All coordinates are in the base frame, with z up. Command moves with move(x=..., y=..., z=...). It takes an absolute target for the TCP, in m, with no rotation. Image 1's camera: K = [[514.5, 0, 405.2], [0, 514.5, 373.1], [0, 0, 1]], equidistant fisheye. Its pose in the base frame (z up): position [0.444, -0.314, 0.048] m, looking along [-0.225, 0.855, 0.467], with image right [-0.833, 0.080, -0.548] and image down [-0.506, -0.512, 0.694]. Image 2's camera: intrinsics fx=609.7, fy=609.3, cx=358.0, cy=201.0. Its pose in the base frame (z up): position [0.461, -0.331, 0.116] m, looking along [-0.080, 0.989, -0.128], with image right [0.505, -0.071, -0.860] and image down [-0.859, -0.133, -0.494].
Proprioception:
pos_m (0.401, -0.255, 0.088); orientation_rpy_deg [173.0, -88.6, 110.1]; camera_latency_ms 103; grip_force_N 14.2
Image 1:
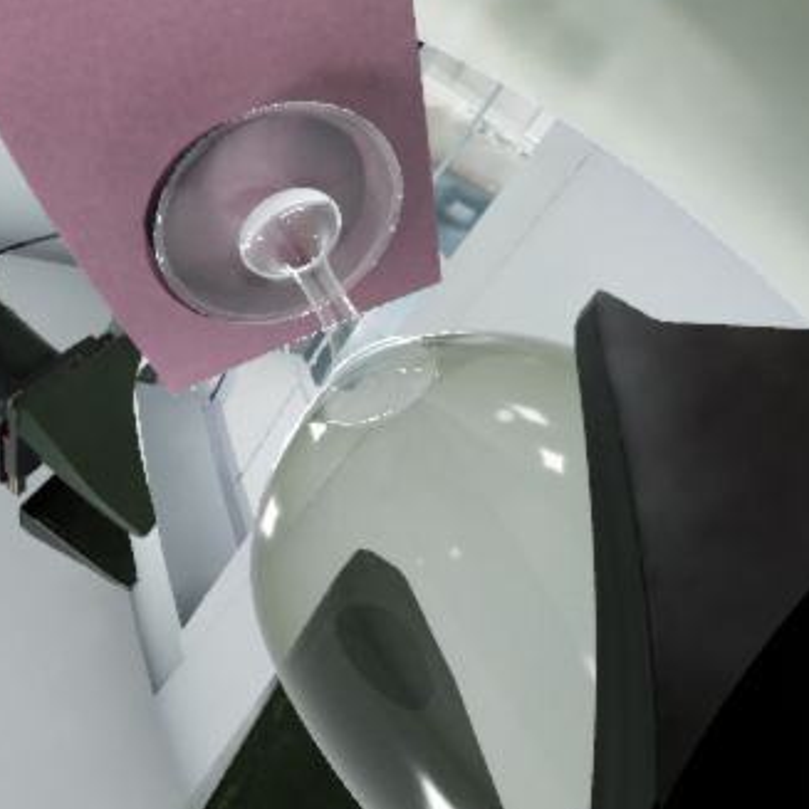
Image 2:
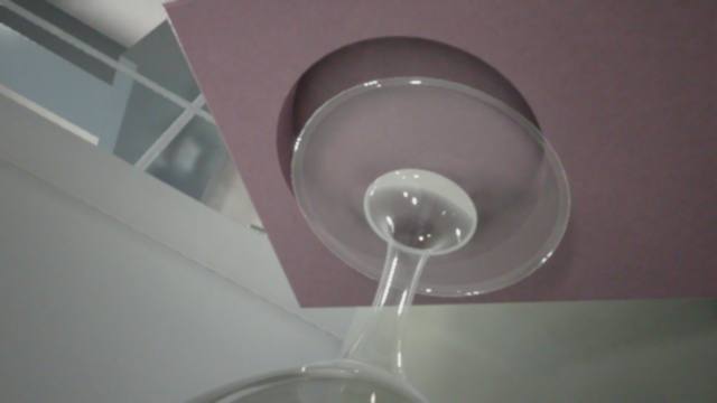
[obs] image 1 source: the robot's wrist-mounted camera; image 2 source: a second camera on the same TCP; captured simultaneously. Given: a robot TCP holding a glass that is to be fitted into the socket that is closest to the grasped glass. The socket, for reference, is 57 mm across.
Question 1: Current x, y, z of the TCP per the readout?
(0.401, -0.255, 0.088)

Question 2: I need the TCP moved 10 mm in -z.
move(x=0.401, y=-0.255, z=0.078)
